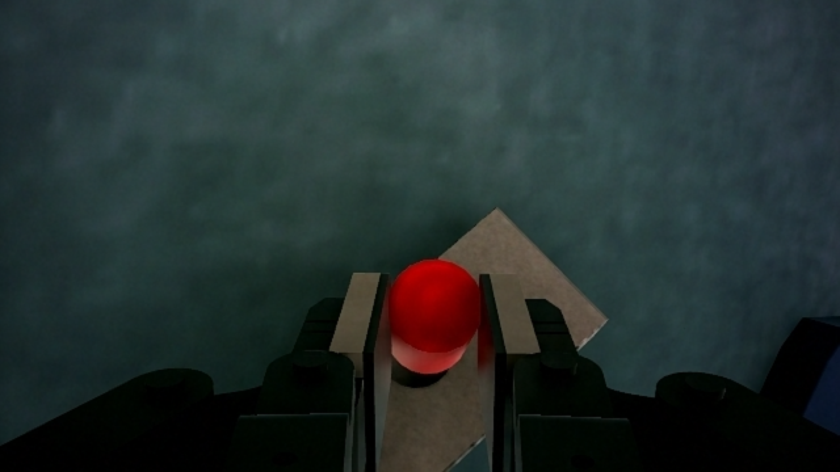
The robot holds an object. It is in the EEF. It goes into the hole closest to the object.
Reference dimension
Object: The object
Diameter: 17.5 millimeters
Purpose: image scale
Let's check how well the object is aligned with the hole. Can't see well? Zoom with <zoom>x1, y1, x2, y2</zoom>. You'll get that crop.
<zoom>310, 210, 510, 410</zoom>
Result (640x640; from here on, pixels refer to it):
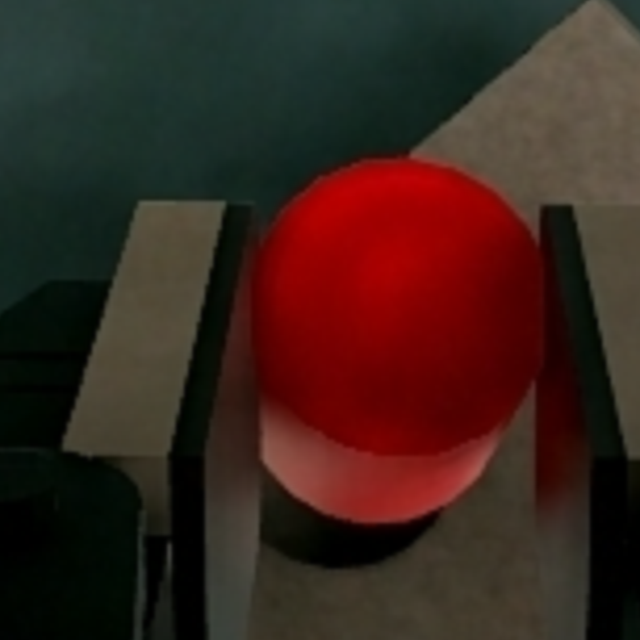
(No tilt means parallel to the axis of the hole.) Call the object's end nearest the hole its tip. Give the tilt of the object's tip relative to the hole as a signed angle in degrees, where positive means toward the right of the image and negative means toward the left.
-4°
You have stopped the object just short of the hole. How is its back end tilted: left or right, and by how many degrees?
Right, 4°
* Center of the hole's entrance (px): (339, 447)
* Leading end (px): (373, 395)
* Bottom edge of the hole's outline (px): (339, 569)
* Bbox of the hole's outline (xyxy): [220, 330, 459, 568]
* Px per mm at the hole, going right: 13.2
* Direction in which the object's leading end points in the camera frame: [-0.05, 0.30, 0.95]
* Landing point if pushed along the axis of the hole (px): (376, 459)
